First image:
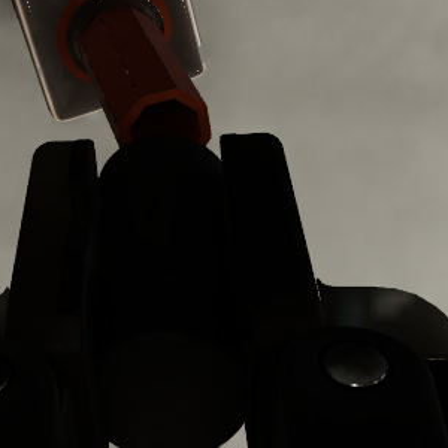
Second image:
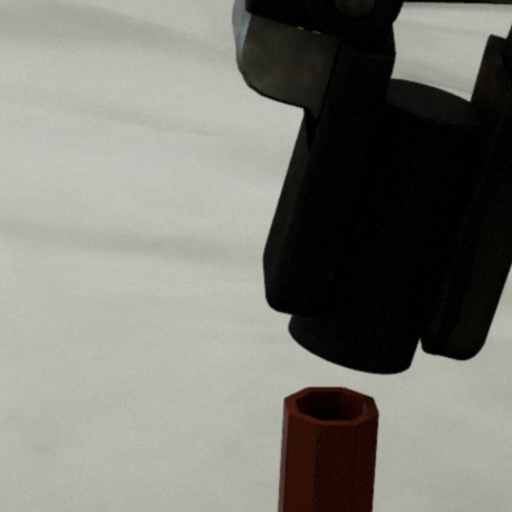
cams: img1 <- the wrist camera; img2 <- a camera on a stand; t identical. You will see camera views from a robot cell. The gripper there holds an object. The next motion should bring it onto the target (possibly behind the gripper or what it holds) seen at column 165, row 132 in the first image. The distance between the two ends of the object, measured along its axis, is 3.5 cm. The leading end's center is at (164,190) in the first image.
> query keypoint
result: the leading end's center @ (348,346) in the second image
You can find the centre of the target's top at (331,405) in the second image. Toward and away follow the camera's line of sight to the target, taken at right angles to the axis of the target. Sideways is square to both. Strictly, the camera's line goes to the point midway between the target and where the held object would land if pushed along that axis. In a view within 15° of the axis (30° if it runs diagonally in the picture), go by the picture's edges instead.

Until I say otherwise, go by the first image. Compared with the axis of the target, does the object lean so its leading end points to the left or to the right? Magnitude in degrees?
14° right

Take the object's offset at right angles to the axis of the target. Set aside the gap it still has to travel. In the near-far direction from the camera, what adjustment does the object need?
Move it nearer the camera.

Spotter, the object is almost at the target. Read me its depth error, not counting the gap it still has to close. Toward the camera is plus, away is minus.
-3.4 mm
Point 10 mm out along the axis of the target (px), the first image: (186,171)
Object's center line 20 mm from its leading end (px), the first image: (165,297)
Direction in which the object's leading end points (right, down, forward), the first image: [0.05, -0.41, 0.91]
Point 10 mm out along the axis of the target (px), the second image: (335,336)
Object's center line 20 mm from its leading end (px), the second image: (394,208)
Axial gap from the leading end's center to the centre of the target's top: 6.6 mm
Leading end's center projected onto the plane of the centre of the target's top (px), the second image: (345,392)
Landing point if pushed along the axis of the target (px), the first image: (151,164)
